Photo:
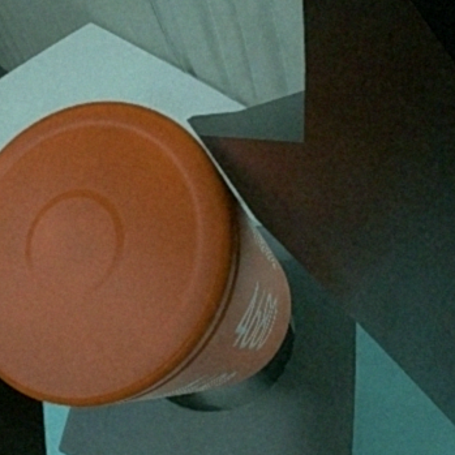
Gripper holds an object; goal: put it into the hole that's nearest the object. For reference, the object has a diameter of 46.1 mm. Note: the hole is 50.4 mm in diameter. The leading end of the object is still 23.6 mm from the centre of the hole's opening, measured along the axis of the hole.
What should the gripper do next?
Tilt the object's upper end 11 deg right and 20 deg farther from the camera, pivoting on its lower end. Move the object 2 mm left and 3 mm farther from the camera. Then slide it straight in.
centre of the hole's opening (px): (215, 337)
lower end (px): (209, 306)
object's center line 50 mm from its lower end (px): (146, 278)
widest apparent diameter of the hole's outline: 157 px
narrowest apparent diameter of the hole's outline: 136 px
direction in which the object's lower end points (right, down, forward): [0.32, 0.32, 0.89]
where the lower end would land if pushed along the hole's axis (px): (224, 342)
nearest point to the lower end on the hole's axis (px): (199, 301)
